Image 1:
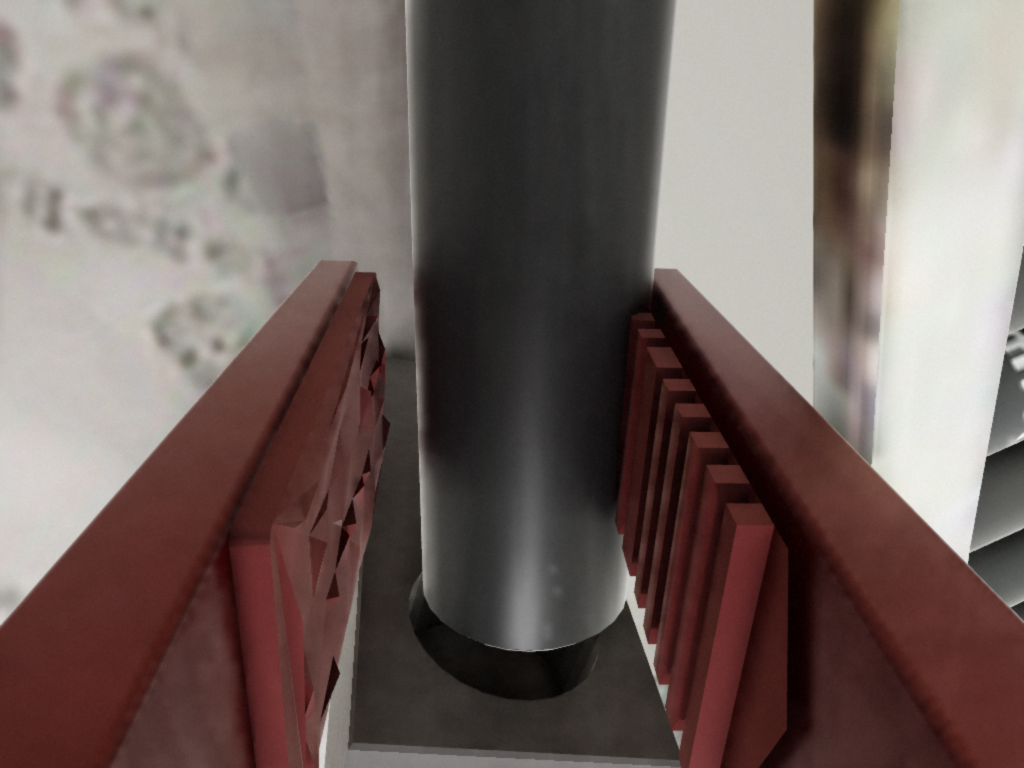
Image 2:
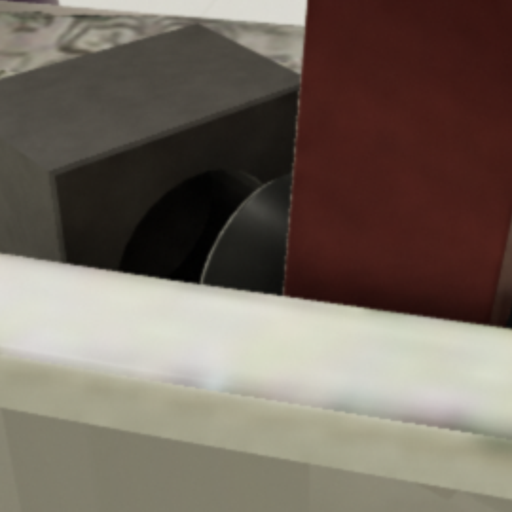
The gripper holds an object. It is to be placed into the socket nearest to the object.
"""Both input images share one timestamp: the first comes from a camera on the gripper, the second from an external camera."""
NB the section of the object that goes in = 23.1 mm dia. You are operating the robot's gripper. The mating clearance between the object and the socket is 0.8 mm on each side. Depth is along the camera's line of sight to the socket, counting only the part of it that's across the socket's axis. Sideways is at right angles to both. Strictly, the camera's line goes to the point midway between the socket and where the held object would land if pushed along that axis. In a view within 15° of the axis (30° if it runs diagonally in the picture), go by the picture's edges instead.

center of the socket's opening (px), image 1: (505, 616)
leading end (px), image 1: (525, 591)
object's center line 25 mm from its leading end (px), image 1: (531, 389)
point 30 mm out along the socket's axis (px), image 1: (576, 418)
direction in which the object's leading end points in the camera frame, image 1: [-0.02, 0.93, 0.36]
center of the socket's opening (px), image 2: (202, 260)
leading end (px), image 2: (254, 254)
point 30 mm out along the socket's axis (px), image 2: (366, 373)
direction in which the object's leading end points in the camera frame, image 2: [-0.84, -0.44, 0.31]
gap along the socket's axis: 9.4 mm
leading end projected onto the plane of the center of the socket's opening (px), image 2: (205, 222)
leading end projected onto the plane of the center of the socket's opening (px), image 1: (504, 649)

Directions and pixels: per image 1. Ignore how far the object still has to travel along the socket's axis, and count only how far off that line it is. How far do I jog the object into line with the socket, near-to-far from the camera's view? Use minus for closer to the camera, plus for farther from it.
+5.2 mm

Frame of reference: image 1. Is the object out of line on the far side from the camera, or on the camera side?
On the camera side, 5.2 mm.

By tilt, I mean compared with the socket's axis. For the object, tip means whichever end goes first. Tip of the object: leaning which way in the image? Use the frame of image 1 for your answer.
Right

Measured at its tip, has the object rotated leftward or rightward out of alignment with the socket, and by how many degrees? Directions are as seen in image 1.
Rightward, 15°

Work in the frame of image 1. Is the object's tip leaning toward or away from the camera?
It's leaning toward the camera.

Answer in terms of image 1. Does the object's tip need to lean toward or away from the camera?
It needs to lean away from the camera.
